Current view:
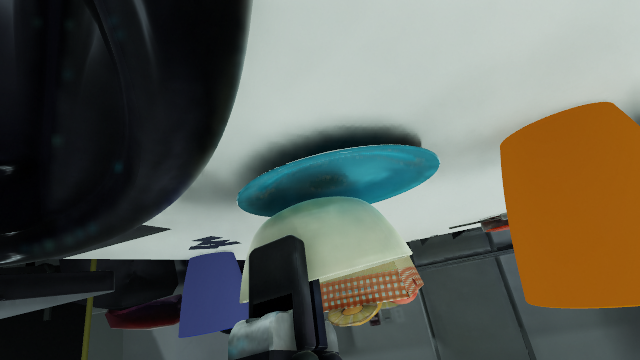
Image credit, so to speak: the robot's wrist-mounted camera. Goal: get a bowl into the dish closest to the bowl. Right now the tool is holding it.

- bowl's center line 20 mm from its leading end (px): (319, 245)
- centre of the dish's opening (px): (339, 191)
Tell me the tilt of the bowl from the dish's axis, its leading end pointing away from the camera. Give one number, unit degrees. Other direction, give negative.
1
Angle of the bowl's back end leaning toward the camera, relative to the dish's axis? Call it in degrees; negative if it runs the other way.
1
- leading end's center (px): (309, 207)
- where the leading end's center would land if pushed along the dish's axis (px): (308, 200)
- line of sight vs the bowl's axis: 76°
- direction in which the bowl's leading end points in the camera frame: [-0.26, -0.91, 0.32]
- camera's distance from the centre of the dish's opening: 15.5 cm
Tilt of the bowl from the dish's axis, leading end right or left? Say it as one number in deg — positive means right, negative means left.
-5
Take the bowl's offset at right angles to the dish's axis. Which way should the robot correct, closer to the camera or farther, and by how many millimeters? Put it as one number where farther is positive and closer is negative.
-5.5 mm
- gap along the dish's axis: 4.1 mm
